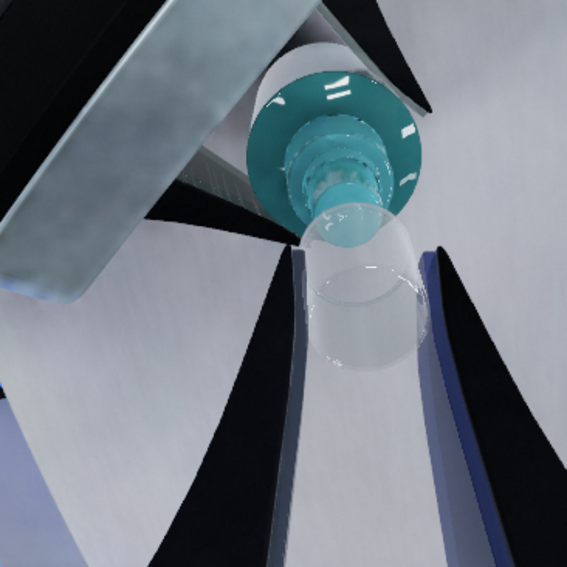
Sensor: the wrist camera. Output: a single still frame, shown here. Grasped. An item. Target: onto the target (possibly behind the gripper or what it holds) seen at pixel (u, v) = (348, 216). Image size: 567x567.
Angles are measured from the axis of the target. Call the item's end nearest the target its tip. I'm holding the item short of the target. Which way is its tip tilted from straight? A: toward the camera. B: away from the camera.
A
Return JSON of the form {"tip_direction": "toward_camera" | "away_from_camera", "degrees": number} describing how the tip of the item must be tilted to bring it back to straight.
{"tip_direction": "away_from_camera", "degrees": 2}
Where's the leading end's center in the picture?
(355, 255)
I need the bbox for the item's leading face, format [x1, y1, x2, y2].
[298, 202, 411, 305]
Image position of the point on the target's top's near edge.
(341, 183)
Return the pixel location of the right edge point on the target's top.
(383, 209)
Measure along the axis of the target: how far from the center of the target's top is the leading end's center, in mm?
22.8 mm
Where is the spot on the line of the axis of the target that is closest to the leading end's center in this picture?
(356, 257)
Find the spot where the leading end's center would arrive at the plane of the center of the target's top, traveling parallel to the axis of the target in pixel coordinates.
(347, 214)
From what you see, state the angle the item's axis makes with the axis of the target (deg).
2°
